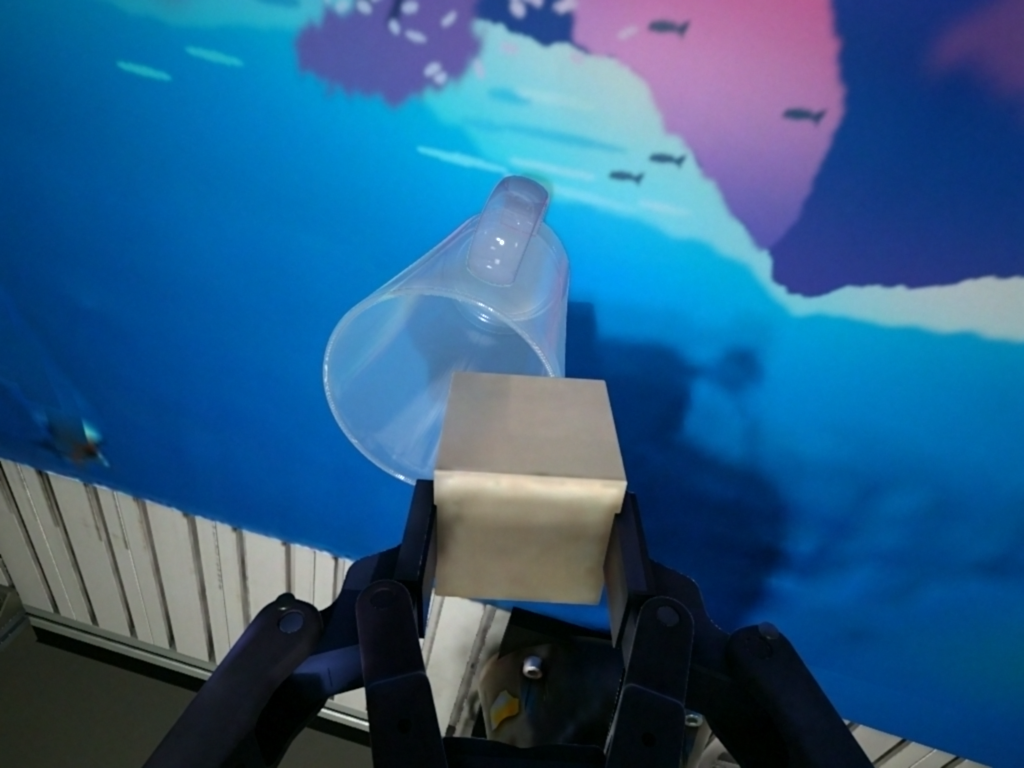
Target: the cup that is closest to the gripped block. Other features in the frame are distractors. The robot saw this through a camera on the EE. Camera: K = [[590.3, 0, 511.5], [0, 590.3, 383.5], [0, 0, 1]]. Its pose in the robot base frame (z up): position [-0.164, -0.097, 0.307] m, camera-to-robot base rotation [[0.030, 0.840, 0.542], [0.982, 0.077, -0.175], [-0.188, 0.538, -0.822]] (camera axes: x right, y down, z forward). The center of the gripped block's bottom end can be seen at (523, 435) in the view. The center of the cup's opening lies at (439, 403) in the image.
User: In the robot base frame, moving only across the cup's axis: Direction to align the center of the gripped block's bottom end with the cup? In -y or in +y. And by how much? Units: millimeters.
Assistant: -y, 32.1 mm
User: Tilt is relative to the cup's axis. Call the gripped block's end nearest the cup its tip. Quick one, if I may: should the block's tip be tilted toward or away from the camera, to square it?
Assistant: Toward
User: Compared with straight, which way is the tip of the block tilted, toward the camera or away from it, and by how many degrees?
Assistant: Away from the camera, 3°
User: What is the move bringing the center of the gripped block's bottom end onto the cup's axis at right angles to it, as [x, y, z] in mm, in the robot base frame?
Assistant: [-6.2, -32.1, 0.0]
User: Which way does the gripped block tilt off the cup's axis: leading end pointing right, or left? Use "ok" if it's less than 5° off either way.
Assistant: left
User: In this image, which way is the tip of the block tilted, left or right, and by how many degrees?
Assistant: Left, 9 degrees
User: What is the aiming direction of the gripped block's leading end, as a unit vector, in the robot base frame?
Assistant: [0.00, -0.17, -0.99]
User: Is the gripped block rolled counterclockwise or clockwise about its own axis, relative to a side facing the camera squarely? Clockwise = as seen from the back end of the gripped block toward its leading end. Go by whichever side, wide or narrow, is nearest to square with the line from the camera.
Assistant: clockwise
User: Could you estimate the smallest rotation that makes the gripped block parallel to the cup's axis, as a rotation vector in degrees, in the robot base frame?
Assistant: [10, 0, 0]
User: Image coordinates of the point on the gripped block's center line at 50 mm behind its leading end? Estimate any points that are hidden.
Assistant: (523, 545)
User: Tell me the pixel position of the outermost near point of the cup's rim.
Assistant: (472, 304)
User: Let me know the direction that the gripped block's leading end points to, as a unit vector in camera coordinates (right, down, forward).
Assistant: [0.02, -0.55, 0.84]
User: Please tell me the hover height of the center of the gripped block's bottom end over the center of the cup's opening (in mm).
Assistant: 5.9 mm
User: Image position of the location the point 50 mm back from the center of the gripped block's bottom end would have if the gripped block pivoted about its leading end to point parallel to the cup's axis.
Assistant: (493, 543)
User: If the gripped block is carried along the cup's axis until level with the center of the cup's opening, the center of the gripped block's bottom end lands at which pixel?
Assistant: (526, 425)
